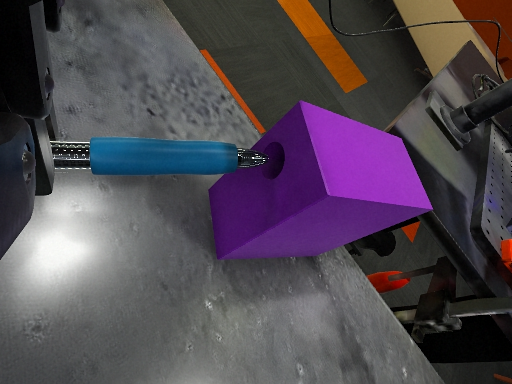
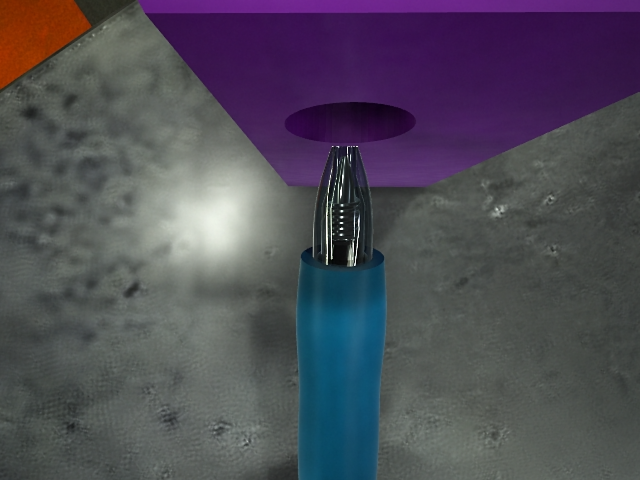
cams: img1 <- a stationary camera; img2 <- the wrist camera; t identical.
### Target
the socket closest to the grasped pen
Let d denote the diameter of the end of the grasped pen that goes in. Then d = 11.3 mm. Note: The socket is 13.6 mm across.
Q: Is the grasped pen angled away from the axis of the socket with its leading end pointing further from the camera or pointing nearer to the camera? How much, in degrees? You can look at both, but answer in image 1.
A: nearer, 12°

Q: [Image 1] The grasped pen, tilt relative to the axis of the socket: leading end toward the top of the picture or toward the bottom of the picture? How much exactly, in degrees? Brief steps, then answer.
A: Leading end at [267, 158]
50 mm back along its center line: [108, 156]
If it were straight, that would be at [111, 127]
The difference has a component of 31.0 px toward the bottom of the picture
At about 3.69 px/mm, that's 31.0 / 3.69 = 8.4 mm
Its tail end leans asin(8.4 / 50) = 10° that way, so its leading end points toward the top of the picture
Final answer: up, 10°

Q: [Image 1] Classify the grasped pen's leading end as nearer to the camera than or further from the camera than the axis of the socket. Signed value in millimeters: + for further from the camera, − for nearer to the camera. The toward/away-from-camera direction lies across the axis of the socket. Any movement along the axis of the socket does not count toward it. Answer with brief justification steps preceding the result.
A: Image 1: leading end at [267, 158], socket at [272, 160]
Image 2: leading end at [344, 146], socket at [349, 126]
Let g be the gap along the axis, d the offset away from image 1's camera, and s the offset downward in image 1
s ≈ -0.3 mm
In image 1 it looks 1.8 mm out along the axis: 0.79 g + 0.61 d = 1.8
In image 2 it looks -0.4 mm across the axis (right is positive): -0.66 d + 0.75 s = -0.4
Solving: g = 2.1 mm, d = 0.3 mm
Final answer: 0.3

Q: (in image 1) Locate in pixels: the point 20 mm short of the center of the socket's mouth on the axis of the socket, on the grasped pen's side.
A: [222, 150]

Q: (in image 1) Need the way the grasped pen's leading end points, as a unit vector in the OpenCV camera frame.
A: [0.93, -0.03, 0.37]

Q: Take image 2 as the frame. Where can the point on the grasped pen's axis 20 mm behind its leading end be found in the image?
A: [341, 314]

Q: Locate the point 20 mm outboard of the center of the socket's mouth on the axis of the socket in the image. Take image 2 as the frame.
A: [347, 315]

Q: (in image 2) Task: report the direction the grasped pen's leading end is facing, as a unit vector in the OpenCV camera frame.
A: [0.00, -0.96, -0.29]

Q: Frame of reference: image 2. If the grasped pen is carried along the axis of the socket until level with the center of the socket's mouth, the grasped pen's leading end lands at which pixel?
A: [344, 126]

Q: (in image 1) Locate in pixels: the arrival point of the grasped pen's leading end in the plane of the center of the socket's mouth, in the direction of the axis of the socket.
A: [271, 159]

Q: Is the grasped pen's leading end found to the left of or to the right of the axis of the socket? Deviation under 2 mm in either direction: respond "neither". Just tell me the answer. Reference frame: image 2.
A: neither

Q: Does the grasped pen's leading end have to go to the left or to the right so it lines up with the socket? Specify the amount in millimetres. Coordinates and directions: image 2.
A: right, 0.4 mm

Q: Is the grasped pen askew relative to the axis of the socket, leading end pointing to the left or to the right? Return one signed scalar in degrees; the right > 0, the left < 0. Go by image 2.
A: 1
